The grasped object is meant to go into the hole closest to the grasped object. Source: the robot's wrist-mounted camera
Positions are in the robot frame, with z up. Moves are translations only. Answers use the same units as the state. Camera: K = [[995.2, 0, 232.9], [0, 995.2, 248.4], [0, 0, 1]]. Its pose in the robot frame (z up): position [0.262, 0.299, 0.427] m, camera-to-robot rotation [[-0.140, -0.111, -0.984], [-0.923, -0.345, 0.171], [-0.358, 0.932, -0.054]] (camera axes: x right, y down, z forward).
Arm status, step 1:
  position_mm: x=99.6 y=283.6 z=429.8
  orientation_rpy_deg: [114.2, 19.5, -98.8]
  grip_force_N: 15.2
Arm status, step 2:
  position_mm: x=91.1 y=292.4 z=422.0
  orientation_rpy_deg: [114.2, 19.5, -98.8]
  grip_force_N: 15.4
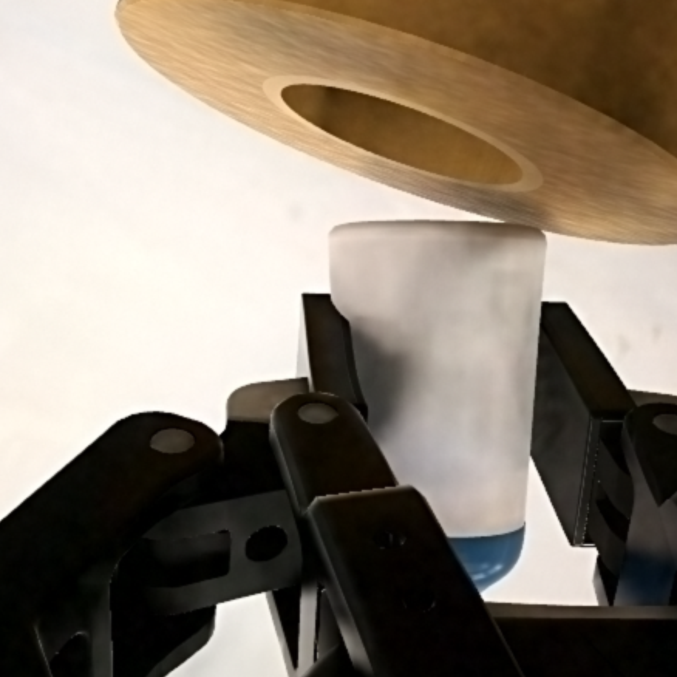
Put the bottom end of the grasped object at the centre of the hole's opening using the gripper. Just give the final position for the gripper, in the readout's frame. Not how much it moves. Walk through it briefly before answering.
Now at x=91.1 y=292.4 z=422.0
Move by x=23.2 y=9.2 z=-6.8
x: 91.1 + 23.2 = 114.3
y: 292.4 + 9.2 = 301.6
z: 422.0 - 6.8 = 415.2
Final answer: x=114.3 y=301.6 z=415.2
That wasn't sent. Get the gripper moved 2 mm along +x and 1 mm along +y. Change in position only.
x=2.0 y=1.0 z=0.0
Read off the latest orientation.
[114.2, 19.5, -98.8]
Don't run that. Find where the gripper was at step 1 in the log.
x=99.6 y=283.6 z=429.8
